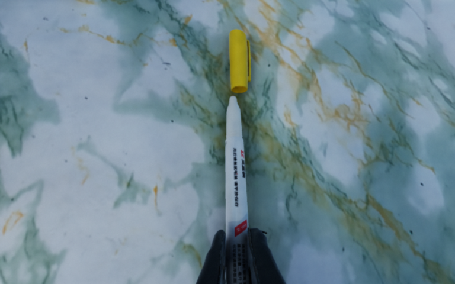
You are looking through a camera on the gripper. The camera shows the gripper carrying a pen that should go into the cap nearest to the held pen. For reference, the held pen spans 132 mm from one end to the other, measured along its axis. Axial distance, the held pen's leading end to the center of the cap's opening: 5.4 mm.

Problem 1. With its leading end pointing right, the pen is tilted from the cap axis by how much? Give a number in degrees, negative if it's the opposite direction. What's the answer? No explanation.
-0.7
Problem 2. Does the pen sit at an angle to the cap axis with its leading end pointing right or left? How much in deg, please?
left, 0.7°
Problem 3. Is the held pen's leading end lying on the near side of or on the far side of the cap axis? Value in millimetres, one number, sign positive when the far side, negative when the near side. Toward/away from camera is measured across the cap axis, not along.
-3.8
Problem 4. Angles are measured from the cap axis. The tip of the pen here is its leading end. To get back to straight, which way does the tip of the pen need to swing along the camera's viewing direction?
Toward the camera
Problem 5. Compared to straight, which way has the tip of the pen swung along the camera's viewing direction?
Away from the camera
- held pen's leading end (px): (232, 95)
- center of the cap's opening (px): (239, 89)
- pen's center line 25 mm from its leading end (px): (234, 128)
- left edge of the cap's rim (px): (232, 90)
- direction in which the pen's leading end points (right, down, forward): [-0.01, -0.87, 0.49]
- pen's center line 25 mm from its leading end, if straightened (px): (233, 133)
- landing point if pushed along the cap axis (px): (232, 87)
